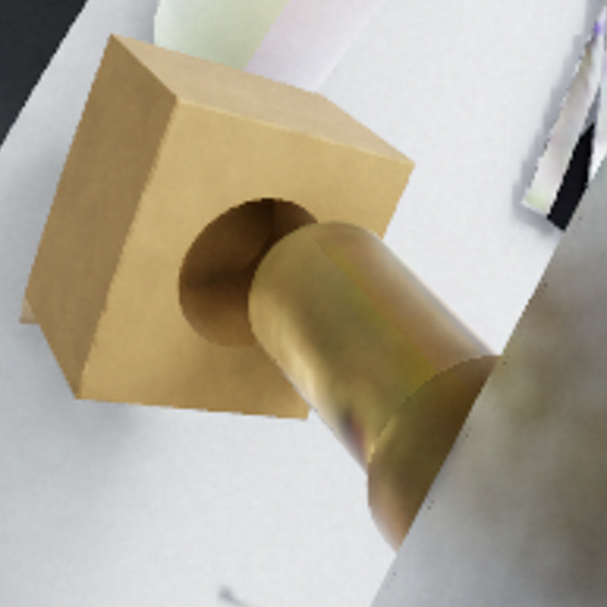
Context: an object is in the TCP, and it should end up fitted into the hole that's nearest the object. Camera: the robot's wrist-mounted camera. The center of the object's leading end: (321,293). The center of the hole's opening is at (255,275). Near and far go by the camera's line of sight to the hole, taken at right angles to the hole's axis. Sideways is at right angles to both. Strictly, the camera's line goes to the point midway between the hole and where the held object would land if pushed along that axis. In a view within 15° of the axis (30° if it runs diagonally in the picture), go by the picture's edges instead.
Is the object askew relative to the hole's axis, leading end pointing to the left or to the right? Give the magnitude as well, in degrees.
2° right
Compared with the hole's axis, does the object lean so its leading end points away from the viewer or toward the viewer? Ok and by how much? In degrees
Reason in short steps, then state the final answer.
Leading end at (321,293)
50 mm back along its center line: (417,401)
If it were straight, that would be at (450,424)
The difference has a component of 35.5 px toward the viewer
At about 3.89 px/mm, that's 35.5 / 3.89 = 9.1 mm
Its tail end leans asin(9.1 / 50) = 10° that way, so its leading end points away from the viewer
Answer: 10° away
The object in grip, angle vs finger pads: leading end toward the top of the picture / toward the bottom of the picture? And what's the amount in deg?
1° down
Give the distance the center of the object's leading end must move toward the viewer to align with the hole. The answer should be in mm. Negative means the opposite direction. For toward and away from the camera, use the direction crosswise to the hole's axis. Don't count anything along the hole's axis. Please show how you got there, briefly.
Leading end at (321,293), hole at (255,275)
Gap along the axis ≈ 9.0 mm
Pushed straight in, it lands at (303,273)
Its miss has a component of 31.9 px away from the viewer
Scale that way ≈ 3.77 px/mm
Offset = 31.9 / 3.77 = 8.5 mm
Answer: 8.5
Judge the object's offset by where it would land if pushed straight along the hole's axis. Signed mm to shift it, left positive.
7.5 mm
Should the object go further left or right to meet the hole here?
left
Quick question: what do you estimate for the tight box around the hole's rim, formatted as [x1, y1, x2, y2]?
[177, 198, 328, 347]
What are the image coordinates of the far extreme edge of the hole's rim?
(299,321)
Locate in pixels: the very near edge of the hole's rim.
(207,224)
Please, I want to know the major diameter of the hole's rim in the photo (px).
165
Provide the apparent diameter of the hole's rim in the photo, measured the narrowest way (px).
132
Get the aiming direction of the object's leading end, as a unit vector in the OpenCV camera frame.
[-0.48, -0.40, 0.78]
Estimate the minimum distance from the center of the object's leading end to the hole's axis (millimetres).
11.3
